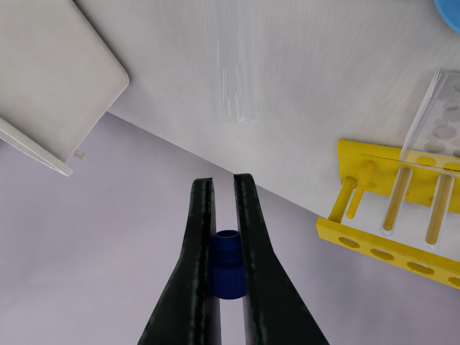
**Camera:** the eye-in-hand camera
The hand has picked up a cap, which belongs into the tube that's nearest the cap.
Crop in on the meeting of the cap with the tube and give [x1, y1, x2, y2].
[30, 65, 310, 345]
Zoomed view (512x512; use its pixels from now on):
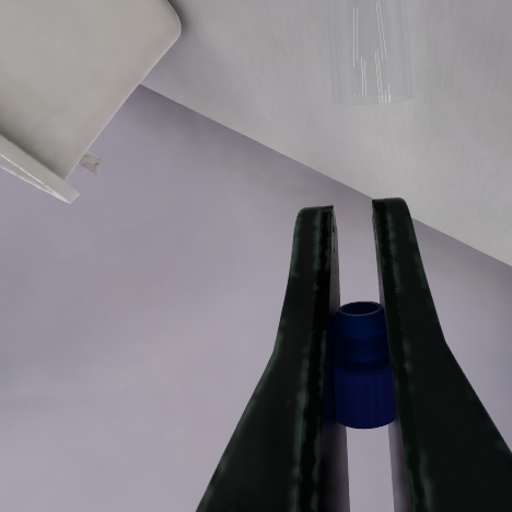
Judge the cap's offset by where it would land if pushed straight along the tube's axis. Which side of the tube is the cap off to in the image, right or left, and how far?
Left, 4 mm
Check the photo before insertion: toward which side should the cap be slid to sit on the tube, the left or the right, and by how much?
The right, 4 mm
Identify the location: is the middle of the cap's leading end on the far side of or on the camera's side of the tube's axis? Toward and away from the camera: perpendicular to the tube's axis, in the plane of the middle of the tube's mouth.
Far side
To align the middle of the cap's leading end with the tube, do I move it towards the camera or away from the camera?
Towards
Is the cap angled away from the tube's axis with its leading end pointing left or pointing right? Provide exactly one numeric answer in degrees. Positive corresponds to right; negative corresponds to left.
0
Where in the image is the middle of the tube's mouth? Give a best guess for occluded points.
[373, 99]
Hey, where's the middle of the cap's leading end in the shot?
[360, 308]
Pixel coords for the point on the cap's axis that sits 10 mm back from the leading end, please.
[364, 365]
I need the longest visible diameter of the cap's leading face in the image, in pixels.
60
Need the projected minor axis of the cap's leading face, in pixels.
19
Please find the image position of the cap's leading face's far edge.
[360, 299]
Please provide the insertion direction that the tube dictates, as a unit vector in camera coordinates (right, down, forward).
[-0.07, -0.99, -0.08]
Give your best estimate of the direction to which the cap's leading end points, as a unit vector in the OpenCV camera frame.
[-0.07, -0.99, -0.09]
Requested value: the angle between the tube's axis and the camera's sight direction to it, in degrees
83
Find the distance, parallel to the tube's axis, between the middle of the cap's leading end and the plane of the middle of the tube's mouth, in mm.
33 mm
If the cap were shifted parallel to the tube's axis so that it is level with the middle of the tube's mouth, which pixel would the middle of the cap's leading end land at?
[346, 107]
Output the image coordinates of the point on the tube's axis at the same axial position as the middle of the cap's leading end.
[387, 322]
